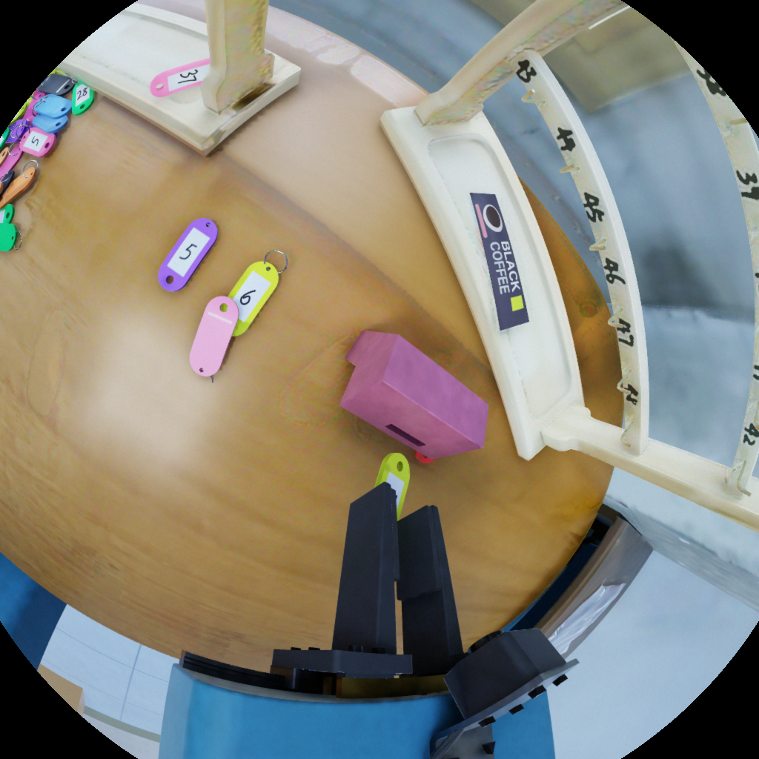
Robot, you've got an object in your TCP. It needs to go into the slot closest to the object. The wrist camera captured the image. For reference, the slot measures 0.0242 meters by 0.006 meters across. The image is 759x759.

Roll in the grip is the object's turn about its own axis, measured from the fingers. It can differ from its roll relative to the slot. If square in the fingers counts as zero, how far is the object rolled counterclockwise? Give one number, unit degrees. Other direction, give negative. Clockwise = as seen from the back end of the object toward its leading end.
-15

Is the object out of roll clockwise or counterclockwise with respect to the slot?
clockwise

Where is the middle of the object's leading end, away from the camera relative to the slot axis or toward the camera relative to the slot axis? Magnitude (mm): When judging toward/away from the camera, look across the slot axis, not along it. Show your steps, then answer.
Leading end at (400,455), slot at (405,435)
Gap along the axis ≈ 9.9 mm
Pushed straight in, it lands at (405,438)
Its miss has a component of 2.3 px away from the camera
Scale that way ≈ 0.8 px/mm
Offset = 2.3 / 0.8 = 2.9 mm
Final answer: away, 2.9 mm

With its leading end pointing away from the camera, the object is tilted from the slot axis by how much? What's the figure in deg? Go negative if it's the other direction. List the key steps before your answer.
If it were straight, the object would be seen about 69° from end-on
It's seen about 68° from end-on
Its back end leans 69 - 68 = 1° toward the camera, so its leading end points away from the camera
Final answer: 1

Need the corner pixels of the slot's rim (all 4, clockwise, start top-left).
(384,426), (391,423), (426,444), (418,446)

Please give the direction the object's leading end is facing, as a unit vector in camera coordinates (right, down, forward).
[0.27, -0.78, 0.57]
